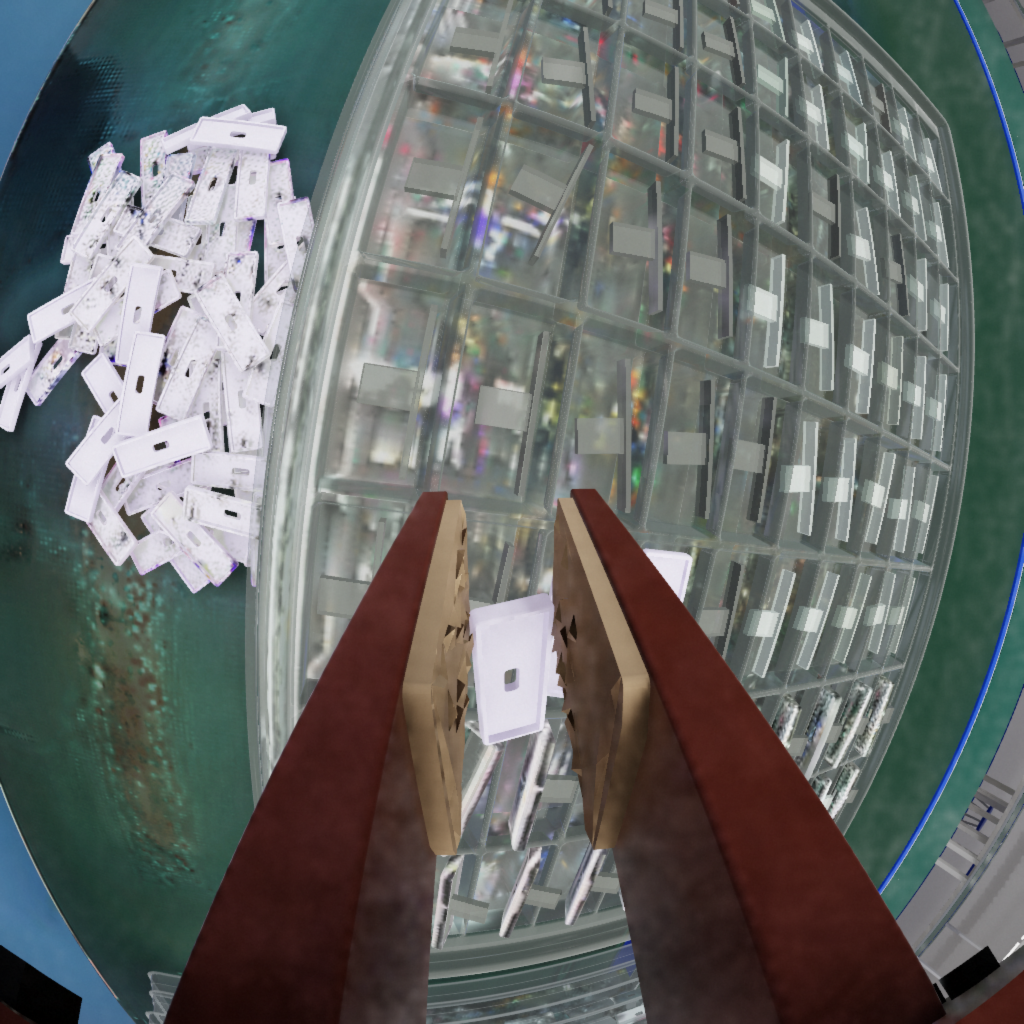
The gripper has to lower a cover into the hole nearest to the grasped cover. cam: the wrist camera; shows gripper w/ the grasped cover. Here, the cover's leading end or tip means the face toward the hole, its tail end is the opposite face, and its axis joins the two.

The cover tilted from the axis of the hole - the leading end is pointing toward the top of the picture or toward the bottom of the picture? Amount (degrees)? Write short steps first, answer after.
Leading end at (508, 672)
10 mm back along its center line: (528, 721)
If it were straight, that would be at (529, 702)
The difference has a component of 22.6 px toward the bottom of the picture
At about 5.4 px/mm, that's 22.6 / 5.4 = 4.2 mm
Its tail end leans asin(4.2 / 10) = 25° that way, so its leading end points toward the top of the picture
=> Up, 25°
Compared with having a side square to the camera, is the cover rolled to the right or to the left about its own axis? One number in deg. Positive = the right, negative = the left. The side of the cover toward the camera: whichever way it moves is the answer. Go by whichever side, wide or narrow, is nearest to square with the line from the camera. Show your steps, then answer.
Across its leading end, its midline runs from (474, 681) to (542, 664)
Square to the camera, that would run from (475, 685) to (542, 659)
So it's rolled about 12° to the right
=> 12
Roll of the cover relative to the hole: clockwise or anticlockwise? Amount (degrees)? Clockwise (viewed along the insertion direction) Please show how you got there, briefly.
Across its leading end, its midline runs from (474, 681) to (542, 664)
Matched to the hole, that would run from (475, 674) to (540, 670)
So it's rolled about 18° anticlockwise
=> Anticlockwise, 18°
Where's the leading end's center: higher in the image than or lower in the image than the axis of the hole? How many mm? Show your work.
Leading end at (508, 672), hole at (473, 623)
Gap along the axis ≈ 18.9 mm
Pushed straight in, it lands at (479, 630)
Its miss has a component of 7.2 px toward the bottom of the picture
Scale that way ≈ 4.59 px/mm
Offset = 7.2 / 4.59 = 1.6 mm
=> Lower, 1.6 mm
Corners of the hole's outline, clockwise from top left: (435, 516), (540, 528), (506, 712), (410, 711)
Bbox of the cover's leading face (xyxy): [467, 589, 548, 733]
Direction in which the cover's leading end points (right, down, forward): [-0.31, -0.56, 0.77]
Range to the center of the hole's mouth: 10.1 cm
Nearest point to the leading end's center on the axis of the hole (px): (501, 665)
